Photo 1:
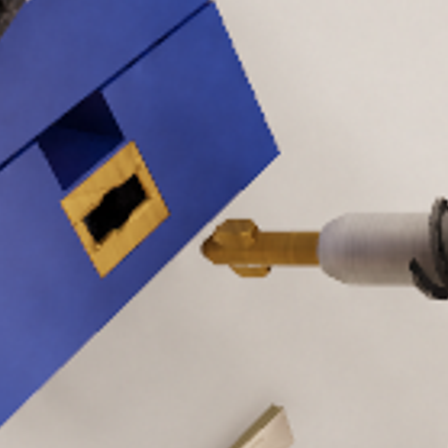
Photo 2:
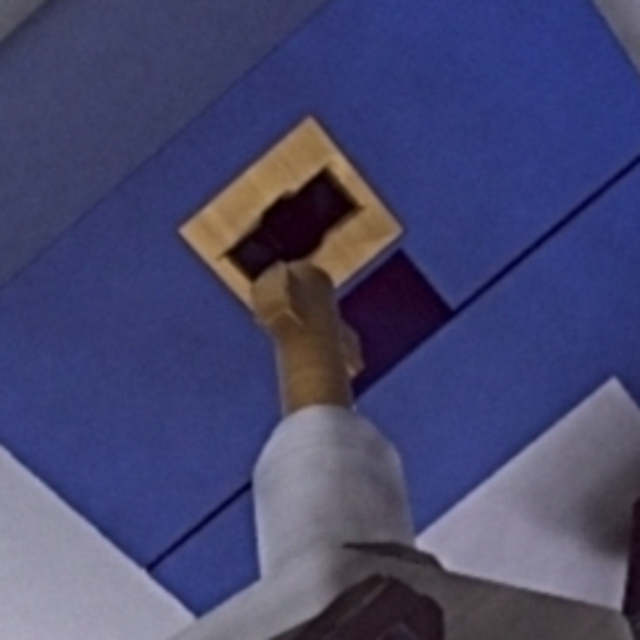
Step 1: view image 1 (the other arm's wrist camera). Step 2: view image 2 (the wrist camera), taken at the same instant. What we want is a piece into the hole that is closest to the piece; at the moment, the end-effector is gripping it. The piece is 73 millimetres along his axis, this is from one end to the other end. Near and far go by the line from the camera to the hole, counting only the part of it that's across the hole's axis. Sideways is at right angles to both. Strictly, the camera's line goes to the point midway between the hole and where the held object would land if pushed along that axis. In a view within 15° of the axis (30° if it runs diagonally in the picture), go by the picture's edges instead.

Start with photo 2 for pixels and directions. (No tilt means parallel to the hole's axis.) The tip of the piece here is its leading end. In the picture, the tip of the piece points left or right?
right
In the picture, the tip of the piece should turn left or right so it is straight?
left
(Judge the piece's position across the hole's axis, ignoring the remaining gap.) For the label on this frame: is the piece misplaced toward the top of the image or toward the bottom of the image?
Top
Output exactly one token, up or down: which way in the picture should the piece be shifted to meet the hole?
down
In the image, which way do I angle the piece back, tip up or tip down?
Tip down
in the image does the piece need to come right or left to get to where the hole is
right
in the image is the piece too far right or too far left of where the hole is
too far left
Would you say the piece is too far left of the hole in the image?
Yes
